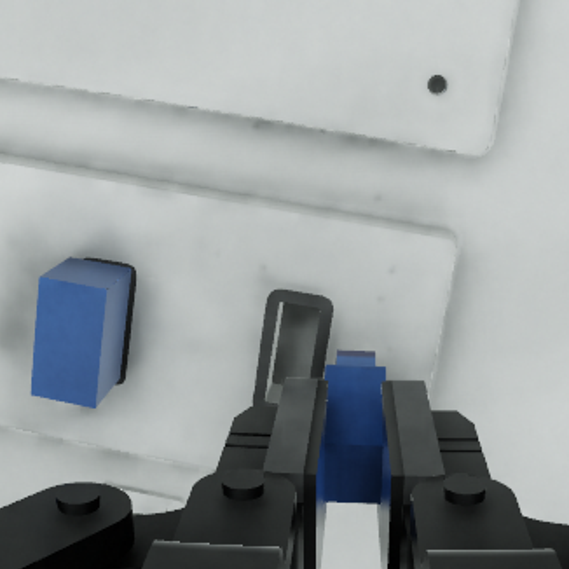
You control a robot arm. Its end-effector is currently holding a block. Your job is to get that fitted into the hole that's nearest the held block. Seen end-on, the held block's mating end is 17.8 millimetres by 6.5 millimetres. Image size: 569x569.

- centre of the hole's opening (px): [292, 356]
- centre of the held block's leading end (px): [354, 399]
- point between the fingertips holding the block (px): [353, 454]
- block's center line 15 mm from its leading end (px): [353, 439]
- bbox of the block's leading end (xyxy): [333, 349, 375, 446]
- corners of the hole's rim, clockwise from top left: [279, 300], [321, 308], [304, 410], [263, 402]
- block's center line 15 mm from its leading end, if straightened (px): [350, 432]
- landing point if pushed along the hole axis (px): [356, 380]
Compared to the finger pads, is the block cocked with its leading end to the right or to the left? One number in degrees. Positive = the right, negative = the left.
0
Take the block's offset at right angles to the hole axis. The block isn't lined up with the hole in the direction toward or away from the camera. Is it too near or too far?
Too far
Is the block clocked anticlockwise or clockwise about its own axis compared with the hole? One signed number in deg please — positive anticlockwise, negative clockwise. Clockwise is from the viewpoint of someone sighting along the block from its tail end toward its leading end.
7
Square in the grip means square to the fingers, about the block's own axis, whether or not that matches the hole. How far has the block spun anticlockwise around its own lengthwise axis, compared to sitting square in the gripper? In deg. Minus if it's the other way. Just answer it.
-1
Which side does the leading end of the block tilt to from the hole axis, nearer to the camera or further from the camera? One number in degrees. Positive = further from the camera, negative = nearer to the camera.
-4
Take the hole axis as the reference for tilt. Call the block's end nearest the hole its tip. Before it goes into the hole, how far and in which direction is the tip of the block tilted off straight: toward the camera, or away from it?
4° toward the camera
